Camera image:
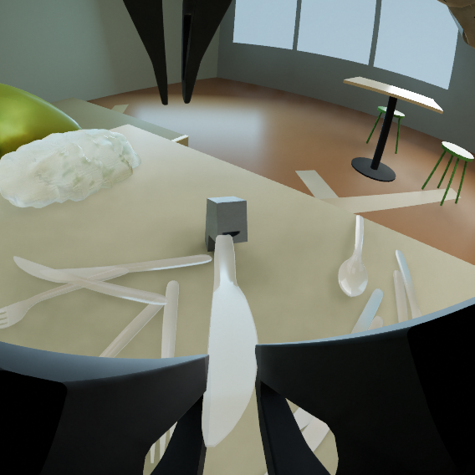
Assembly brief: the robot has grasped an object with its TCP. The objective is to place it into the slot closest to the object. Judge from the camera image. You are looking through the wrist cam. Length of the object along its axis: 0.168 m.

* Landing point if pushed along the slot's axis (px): (220, 232)

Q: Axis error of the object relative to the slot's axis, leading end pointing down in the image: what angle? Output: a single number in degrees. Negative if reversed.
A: -2
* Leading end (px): (224, 235)
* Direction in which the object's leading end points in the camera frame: [0.02, -0.05, 1.00]
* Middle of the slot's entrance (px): (231, 234)
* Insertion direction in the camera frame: [-0.23, -0.01, 0.97]
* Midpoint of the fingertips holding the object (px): (232, 369)
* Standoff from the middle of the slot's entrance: 10.3 mm
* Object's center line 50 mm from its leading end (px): (225, 258)

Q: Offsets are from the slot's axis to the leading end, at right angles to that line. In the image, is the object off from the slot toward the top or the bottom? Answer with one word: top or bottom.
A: top

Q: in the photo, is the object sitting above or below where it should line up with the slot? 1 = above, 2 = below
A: 1

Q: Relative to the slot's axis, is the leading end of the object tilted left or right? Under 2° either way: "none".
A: Right
